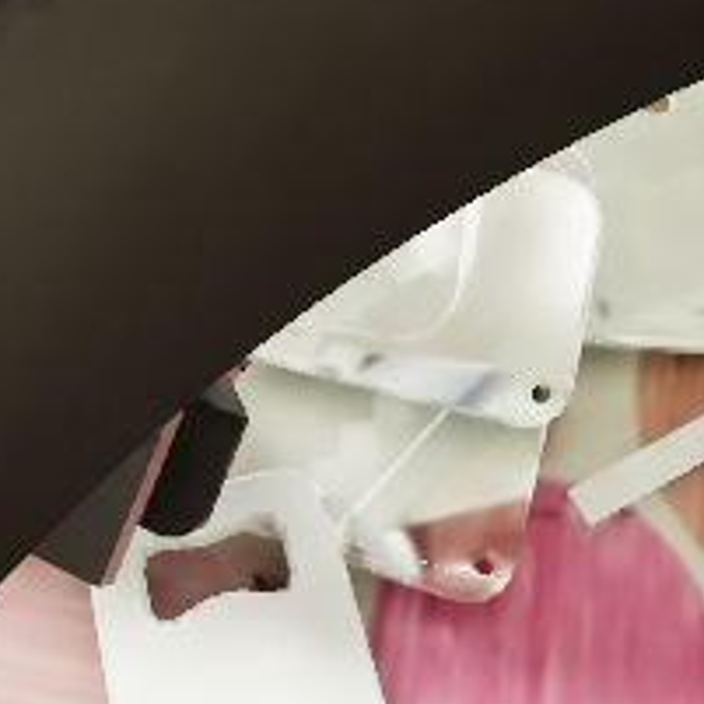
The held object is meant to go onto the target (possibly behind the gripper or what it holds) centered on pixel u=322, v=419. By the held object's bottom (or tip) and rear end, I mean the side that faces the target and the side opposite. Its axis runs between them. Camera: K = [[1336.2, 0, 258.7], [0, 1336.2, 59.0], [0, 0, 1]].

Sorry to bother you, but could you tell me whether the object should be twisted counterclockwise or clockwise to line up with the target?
Clockwise
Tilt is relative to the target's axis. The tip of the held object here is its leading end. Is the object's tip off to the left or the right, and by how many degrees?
The right, 10°
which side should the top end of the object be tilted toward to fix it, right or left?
right
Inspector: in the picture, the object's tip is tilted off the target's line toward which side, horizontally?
Right
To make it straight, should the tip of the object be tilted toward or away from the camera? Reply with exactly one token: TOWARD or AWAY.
TOWARD
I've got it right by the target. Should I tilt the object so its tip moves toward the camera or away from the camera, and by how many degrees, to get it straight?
Tip toward the camera, 26°
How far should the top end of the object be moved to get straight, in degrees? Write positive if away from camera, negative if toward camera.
+26°
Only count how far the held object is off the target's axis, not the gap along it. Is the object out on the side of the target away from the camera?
Yes
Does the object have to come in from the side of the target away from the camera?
Yes
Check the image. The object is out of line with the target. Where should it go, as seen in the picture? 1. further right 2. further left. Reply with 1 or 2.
2
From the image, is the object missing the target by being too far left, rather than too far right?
No
